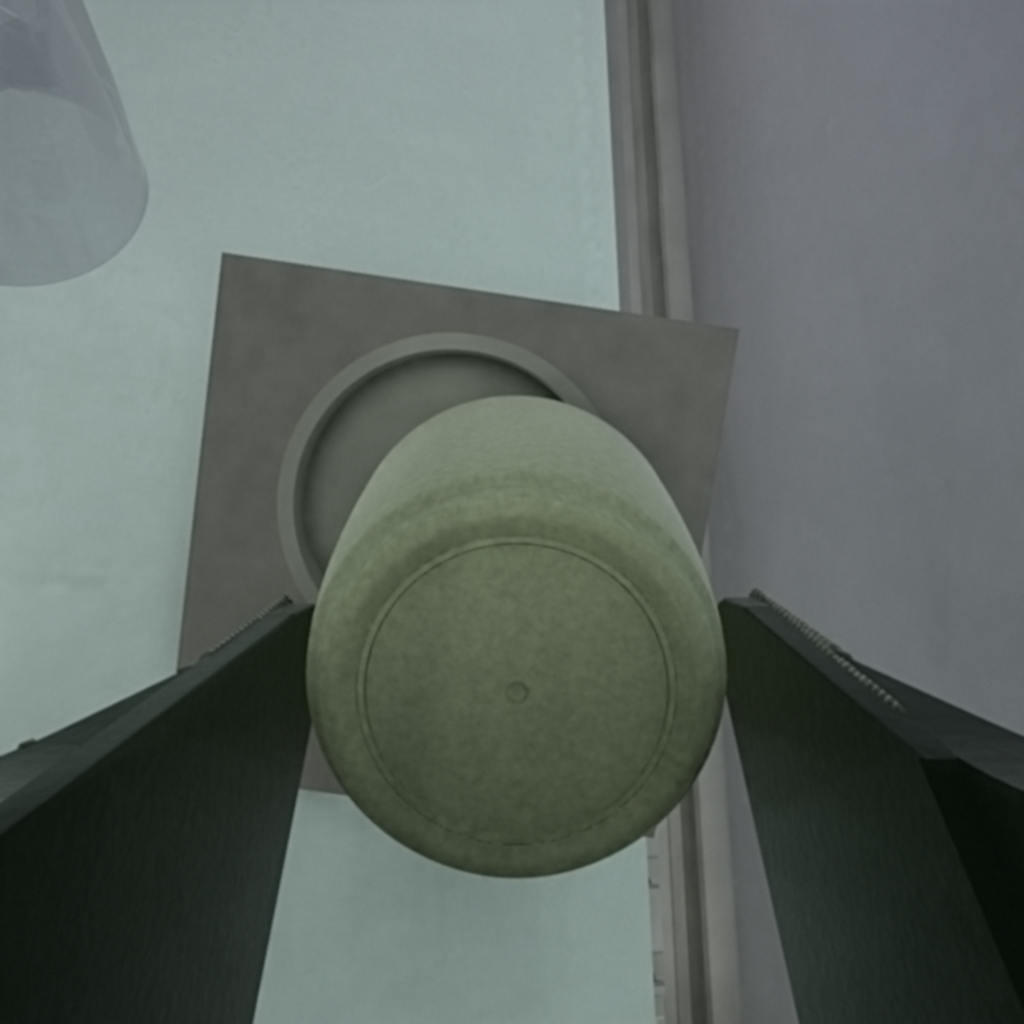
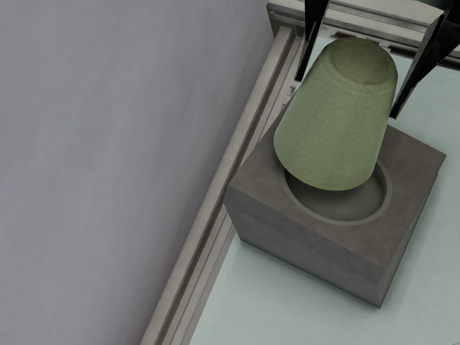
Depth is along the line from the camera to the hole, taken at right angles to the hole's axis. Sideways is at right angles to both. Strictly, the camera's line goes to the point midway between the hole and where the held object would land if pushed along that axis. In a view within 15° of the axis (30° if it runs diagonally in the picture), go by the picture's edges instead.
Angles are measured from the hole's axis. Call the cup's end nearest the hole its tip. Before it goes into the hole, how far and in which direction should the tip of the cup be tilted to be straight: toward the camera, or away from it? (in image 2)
2° away from the camera
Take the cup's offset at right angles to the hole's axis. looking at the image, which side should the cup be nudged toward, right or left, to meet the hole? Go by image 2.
right
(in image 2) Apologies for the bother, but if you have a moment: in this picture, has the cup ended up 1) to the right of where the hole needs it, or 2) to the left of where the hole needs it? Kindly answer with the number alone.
2
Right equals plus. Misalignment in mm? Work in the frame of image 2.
-16.8 mm
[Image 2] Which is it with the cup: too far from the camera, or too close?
Too far from the camera, 11.8 mm.
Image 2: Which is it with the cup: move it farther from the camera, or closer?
Move it closer to the camera, 11.8 mm.
